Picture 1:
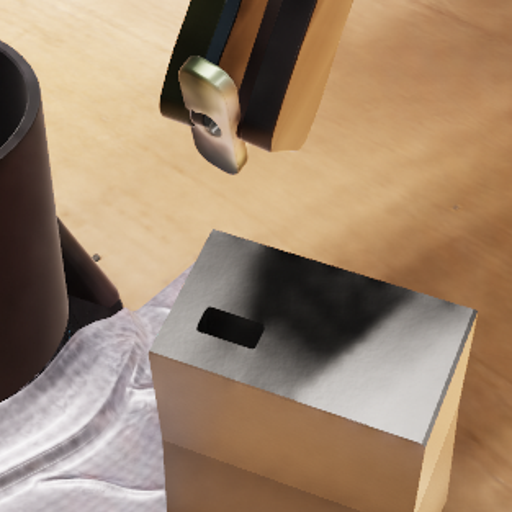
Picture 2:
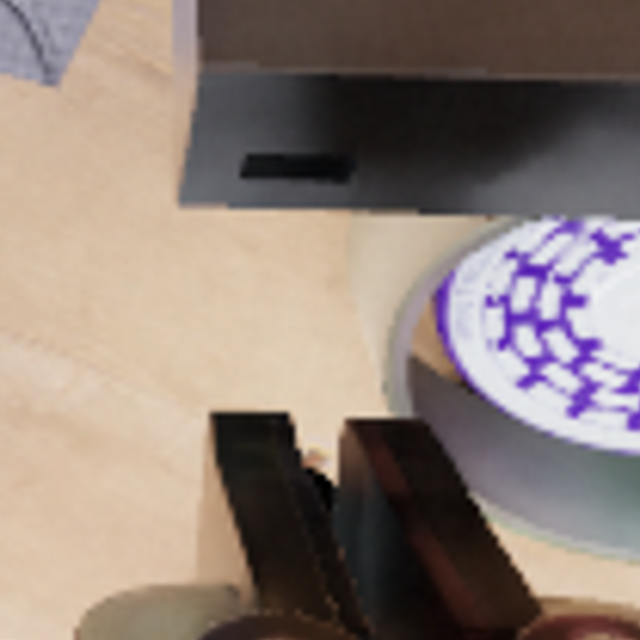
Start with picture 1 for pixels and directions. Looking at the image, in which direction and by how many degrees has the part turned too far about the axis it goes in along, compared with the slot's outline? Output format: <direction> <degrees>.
clockwise 14
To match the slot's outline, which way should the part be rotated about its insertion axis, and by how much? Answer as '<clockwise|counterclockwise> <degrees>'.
counterclockwise 14
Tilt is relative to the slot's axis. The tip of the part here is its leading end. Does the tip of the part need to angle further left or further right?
Further left
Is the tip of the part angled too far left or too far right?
Too far right
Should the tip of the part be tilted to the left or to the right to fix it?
The tip should be tilted to the left.
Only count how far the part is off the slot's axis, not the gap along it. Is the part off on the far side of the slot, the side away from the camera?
Yes
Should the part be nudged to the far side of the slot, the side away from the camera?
No
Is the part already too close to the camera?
No
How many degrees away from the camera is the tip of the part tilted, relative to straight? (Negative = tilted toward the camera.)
11°
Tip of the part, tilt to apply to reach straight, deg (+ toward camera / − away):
11°
